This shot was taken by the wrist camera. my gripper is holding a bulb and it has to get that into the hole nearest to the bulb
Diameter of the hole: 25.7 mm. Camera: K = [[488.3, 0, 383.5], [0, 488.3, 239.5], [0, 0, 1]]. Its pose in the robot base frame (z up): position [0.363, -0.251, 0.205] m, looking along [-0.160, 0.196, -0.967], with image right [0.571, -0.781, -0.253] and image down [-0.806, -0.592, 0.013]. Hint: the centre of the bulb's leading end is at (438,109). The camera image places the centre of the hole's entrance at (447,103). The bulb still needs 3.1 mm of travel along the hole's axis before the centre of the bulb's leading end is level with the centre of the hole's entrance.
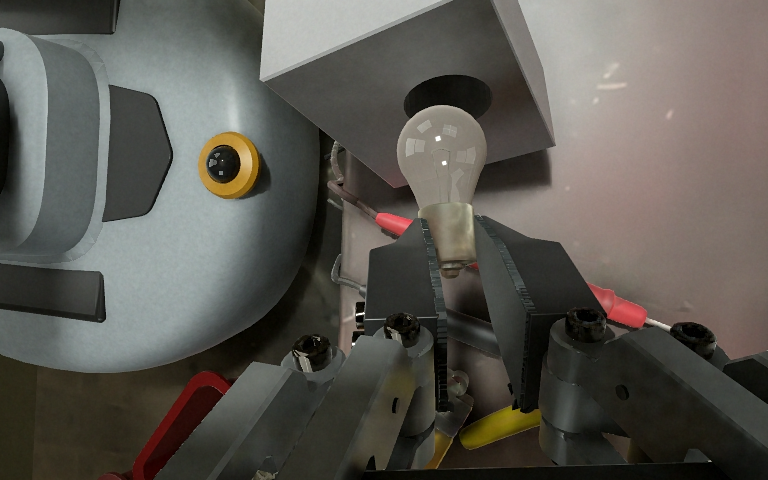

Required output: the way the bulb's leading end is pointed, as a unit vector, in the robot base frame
[0.74, 0.66, -0.17]
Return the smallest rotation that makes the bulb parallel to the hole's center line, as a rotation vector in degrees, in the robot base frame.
[-6, 7, 1]
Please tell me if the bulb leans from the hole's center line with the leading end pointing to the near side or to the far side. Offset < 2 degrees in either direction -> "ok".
near side
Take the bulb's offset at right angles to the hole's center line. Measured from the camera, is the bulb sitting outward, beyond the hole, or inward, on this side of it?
Inward
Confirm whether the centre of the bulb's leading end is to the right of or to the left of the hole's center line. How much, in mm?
2.8 mm left
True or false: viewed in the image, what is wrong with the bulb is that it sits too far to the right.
False
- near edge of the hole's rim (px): (445,75)
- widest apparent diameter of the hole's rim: 90 px
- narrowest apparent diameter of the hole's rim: 52 px
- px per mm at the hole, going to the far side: 2.0
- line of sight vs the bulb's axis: 65 degrees
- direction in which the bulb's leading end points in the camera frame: [-0.05, -0.98, 0.18]
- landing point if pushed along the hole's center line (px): (437,100)
